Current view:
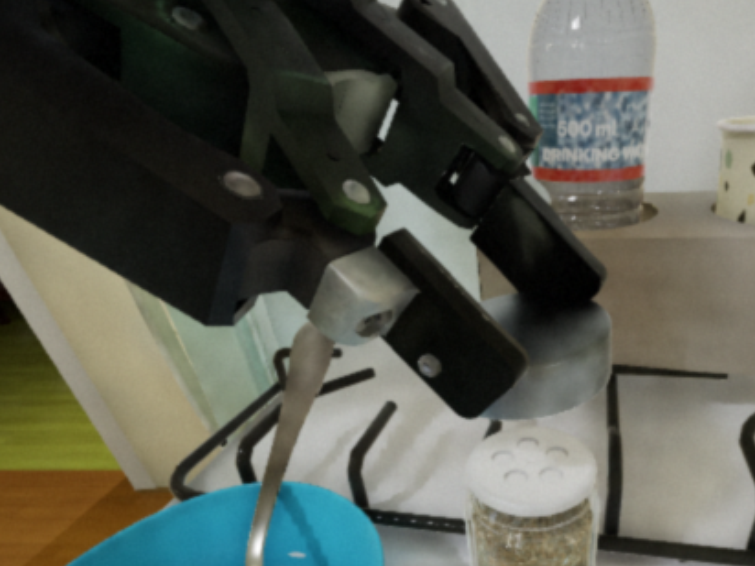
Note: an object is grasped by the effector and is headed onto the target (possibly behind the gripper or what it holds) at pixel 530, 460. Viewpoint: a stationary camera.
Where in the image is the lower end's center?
(525, 372)

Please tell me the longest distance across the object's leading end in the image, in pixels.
169 px

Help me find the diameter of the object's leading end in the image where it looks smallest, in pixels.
86 px

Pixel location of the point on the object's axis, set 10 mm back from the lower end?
(521, 338)

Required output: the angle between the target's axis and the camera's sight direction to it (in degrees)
51°

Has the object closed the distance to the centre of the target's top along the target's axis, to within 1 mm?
no

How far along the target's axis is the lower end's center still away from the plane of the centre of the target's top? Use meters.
0.0293 m

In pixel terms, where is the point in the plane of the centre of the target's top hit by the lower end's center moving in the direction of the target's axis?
(527, 458)

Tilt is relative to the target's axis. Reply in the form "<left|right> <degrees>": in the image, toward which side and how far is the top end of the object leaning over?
left 5

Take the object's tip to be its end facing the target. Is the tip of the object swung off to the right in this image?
Yes.

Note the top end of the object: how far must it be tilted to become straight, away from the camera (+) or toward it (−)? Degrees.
3°

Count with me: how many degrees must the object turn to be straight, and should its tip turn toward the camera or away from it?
3 degrees, toward the camera.

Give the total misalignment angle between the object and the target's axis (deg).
6°
